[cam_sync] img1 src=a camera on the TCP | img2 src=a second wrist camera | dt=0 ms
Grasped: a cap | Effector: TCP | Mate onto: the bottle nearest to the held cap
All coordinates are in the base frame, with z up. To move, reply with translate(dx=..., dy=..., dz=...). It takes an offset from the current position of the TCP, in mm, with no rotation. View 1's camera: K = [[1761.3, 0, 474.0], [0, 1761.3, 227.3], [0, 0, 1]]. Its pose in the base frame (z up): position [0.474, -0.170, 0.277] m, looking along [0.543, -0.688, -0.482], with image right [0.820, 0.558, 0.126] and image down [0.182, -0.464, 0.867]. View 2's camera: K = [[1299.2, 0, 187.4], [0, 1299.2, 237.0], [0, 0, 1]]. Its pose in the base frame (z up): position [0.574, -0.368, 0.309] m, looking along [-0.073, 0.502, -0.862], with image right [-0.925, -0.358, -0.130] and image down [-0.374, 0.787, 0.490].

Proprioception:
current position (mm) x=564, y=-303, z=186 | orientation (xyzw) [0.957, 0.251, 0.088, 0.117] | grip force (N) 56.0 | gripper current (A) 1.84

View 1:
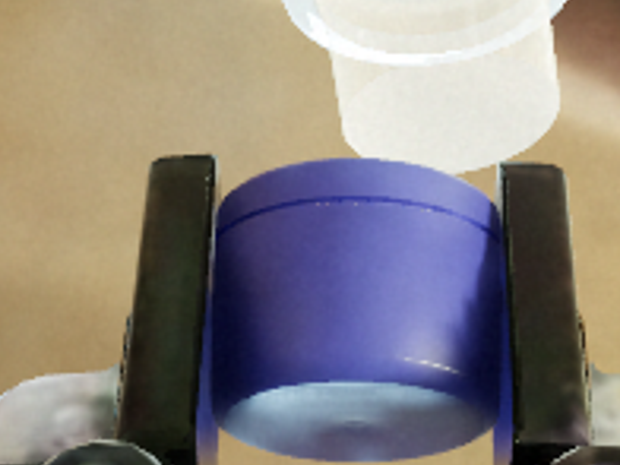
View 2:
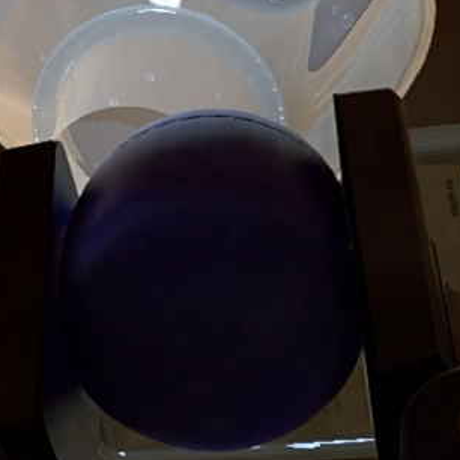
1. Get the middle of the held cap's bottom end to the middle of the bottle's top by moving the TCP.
translate(dx=9, dy=6, dz=-11)
